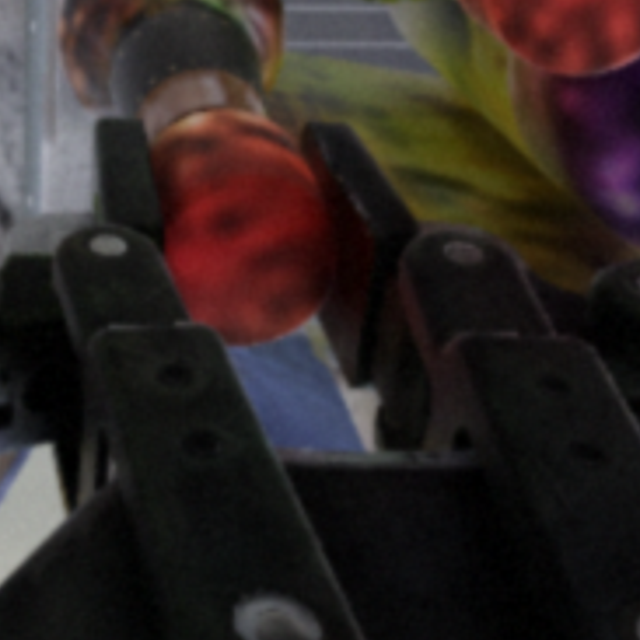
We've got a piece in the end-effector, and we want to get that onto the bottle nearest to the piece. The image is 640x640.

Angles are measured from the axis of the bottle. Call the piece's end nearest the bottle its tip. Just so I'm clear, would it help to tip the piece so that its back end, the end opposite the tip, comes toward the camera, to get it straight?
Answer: Yes
